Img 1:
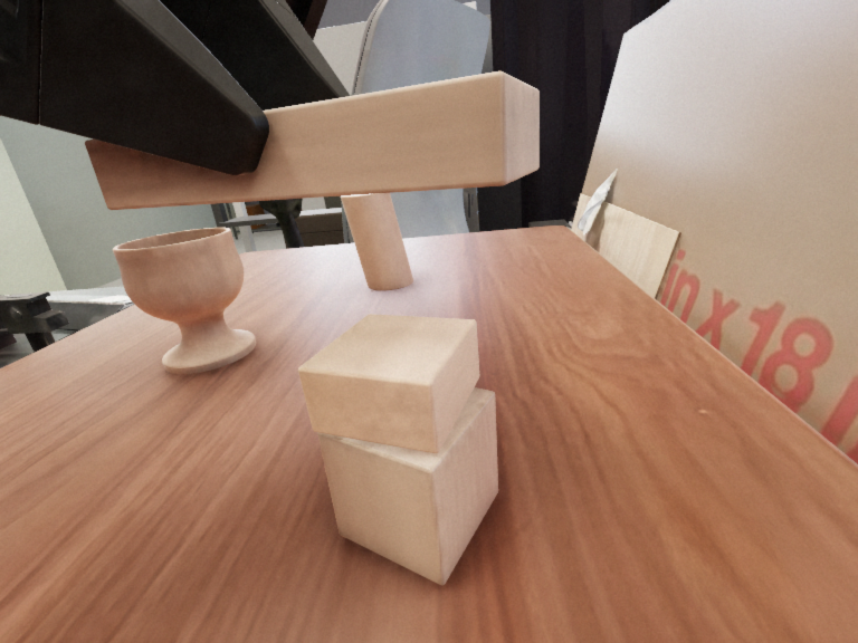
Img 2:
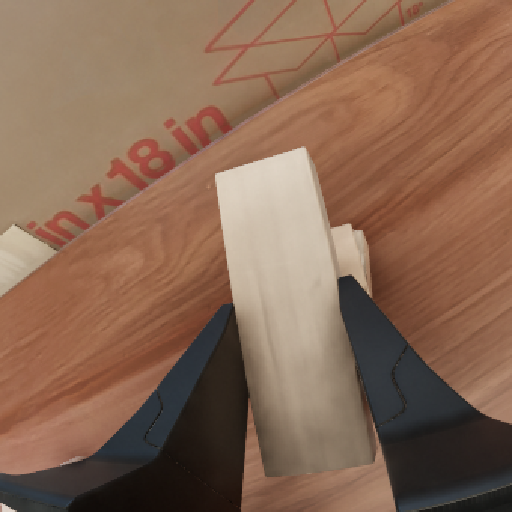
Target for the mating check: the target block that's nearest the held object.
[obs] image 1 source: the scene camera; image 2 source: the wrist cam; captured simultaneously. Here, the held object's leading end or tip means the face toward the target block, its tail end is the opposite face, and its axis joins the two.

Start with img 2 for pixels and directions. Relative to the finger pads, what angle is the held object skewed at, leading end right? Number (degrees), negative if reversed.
0
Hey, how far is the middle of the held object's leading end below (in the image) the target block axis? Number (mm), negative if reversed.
18.2
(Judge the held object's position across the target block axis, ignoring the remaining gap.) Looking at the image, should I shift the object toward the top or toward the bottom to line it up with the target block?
Shift it toward the top of the image.
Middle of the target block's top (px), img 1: (392, 340)
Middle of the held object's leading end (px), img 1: (311, 191)
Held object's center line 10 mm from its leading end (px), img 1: (301, 140)
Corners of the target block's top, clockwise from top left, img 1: (292, 367), (368, 312), (479, 318), (430, 384)
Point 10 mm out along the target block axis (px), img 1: (386, 296)
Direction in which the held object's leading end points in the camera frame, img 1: [0.09, 0.92, 0.37]
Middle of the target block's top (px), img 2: (322, 267)
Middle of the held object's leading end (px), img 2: (299, 312)
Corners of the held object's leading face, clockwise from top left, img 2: (232, 189), (315, 164), (378, 449), (280, 463)
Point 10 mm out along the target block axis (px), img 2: (318, 263)
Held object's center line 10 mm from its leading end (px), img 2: (291, 310)
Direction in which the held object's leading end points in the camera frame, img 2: [0.29, 0.33, 0.90]
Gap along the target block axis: 30.7 mm
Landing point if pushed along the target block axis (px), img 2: (318, 316)
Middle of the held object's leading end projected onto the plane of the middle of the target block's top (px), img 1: (337, 325)
